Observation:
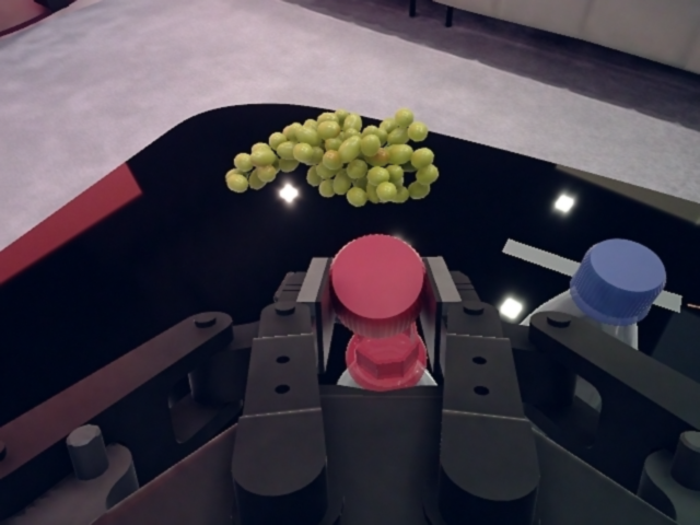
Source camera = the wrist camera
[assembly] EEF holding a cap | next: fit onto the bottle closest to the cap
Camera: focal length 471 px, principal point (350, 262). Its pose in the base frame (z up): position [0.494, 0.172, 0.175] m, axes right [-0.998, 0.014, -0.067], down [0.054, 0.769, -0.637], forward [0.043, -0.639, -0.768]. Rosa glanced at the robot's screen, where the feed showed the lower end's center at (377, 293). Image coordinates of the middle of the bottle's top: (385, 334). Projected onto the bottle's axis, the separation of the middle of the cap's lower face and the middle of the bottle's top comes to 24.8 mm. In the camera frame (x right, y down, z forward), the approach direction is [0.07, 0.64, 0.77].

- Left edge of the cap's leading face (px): (331, 294)
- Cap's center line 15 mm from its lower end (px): (377, 276)
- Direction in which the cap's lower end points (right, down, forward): [0.05, 0.41, 0.91]
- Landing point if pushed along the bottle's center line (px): (378, 333)

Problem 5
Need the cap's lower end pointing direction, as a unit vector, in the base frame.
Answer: [0.01, -0.27, -0.96]

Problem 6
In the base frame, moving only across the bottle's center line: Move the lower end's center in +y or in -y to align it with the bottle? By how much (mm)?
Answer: +y, 0.6 mm

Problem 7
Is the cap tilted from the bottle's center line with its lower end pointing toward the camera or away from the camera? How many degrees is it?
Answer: Away, 15°

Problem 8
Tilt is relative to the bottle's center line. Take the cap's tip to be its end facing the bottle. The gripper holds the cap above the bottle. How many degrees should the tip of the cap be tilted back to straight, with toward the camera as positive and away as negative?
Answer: +15°

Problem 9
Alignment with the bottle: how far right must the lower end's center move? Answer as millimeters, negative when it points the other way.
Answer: 2.5

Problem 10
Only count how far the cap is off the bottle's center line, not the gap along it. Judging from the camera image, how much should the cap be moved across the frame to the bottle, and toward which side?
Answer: 2.5 mm toward the right

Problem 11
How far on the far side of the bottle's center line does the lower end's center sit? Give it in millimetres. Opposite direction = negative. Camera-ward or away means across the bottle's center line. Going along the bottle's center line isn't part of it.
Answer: 0.5

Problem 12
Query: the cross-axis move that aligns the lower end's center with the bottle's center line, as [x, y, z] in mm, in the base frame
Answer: [-2.4, 0.6, 0.0]
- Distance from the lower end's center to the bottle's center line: 2.5 mm
